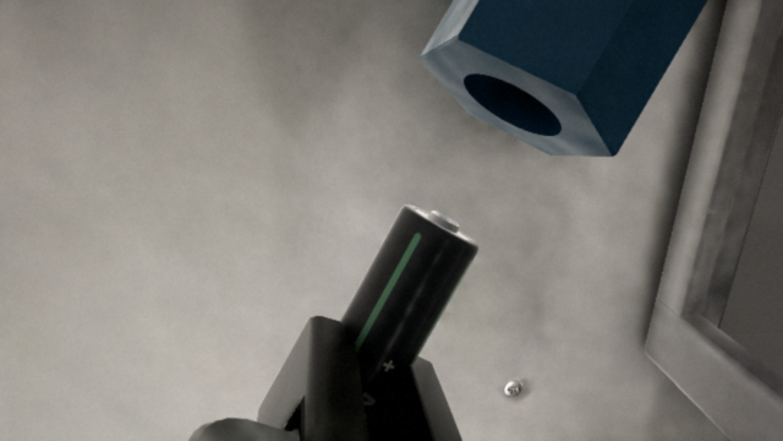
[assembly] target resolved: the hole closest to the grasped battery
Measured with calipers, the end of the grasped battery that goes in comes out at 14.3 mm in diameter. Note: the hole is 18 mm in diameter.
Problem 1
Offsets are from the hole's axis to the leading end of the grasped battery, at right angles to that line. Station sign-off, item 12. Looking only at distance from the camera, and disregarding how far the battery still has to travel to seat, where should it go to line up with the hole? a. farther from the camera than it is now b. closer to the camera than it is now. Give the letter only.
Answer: a
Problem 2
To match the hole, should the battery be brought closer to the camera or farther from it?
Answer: Farther
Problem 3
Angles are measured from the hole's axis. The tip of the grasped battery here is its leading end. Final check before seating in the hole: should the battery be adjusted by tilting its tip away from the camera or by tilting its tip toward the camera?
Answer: It should be adjusted by tilting its tip 9° away from the camera.
